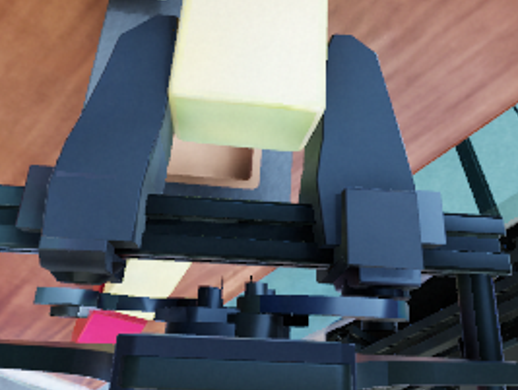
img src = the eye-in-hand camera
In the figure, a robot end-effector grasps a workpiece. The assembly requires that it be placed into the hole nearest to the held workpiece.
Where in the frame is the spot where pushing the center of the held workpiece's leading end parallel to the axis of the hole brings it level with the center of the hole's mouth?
(237, 139)
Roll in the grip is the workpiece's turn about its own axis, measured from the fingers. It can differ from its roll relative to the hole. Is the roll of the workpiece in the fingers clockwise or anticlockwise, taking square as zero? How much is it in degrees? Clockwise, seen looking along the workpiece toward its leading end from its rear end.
clockwise, 2 deg
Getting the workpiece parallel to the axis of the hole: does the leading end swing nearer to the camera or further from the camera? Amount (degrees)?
nearer, 1 deg
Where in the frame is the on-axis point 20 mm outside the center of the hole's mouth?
(200, 98)
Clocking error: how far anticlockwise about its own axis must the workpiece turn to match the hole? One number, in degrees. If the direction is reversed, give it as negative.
0
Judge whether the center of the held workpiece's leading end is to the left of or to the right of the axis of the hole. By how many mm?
right, 11.1 mm
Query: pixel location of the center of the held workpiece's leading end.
(244, 89)
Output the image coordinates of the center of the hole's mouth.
(201, 122)
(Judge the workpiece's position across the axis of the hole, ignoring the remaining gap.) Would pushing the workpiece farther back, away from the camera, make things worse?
No
